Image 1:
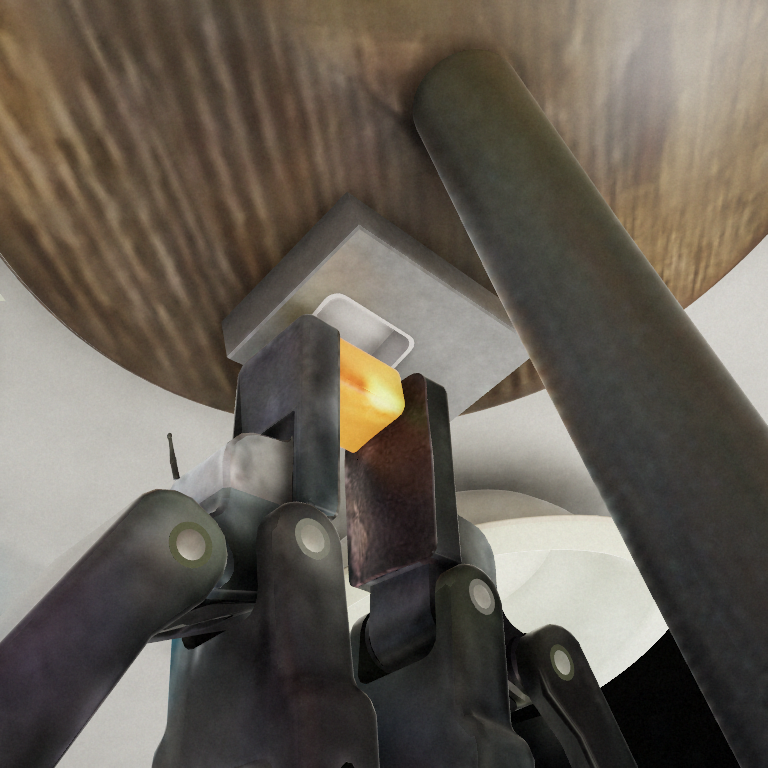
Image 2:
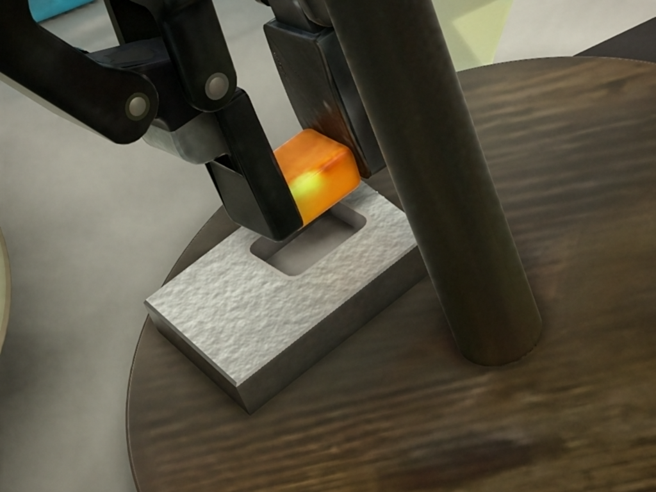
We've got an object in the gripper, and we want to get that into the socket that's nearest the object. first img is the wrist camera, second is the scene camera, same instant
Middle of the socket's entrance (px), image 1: [350, 347]
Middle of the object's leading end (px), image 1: [339, 370]
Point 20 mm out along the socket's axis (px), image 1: [373, 422]
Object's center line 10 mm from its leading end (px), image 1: [347, 410]
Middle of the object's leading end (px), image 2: [308, 200]
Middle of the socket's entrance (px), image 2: [307, 235]
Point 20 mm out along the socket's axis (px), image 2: [282, 175]
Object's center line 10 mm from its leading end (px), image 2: [294, 168]
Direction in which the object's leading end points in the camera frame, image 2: [0.30, 0.69, 0.66]
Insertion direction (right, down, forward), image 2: [0.27, 0.65, 0.70]
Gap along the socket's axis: 7 mm
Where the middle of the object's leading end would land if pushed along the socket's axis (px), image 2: [317, 222]
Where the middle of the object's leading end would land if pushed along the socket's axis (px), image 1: [331, 344]

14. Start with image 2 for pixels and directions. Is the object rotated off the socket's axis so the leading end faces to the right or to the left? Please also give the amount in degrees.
1° right

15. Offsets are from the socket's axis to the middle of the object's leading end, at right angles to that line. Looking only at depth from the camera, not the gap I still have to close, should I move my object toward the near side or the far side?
Toward the near side.

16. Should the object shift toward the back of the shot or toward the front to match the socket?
Toward the front

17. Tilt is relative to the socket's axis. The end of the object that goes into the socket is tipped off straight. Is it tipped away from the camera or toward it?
toward

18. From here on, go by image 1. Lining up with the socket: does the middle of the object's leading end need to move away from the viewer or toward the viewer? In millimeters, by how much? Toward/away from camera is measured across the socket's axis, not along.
2 mm away
